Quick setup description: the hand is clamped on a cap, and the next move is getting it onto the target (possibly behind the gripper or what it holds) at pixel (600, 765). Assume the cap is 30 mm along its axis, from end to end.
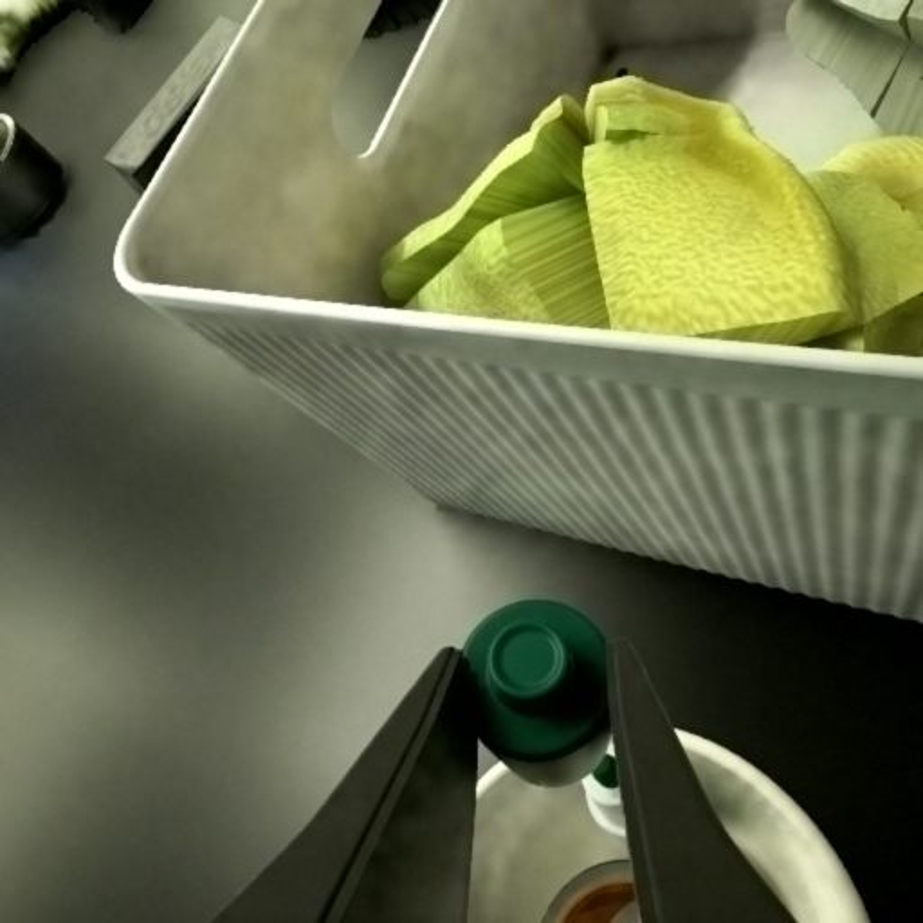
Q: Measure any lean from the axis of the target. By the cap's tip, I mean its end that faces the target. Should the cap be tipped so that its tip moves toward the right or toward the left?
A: Its tip should move toward the right.

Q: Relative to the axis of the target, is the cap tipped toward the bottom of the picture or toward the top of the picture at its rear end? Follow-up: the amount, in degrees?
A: up, 5.5 degrees

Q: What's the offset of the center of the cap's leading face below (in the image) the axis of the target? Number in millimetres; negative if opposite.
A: -1.5

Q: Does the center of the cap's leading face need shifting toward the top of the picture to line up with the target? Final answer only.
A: no

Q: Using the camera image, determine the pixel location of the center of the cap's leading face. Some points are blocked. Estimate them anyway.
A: (552, 726)

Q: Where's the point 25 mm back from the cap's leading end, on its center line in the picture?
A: (529, 667)

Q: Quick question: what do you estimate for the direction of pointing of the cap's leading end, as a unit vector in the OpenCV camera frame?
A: [0.20, 0.55, 0.81]

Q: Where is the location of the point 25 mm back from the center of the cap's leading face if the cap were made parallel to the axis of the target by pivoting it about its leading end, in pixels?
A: (490, 690)

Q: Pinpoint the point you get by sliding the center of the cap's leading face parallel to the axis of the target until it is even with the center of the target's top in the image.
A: (603, 755)

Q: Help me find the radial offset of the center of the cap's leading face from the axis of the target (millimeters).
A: 1.7 mm
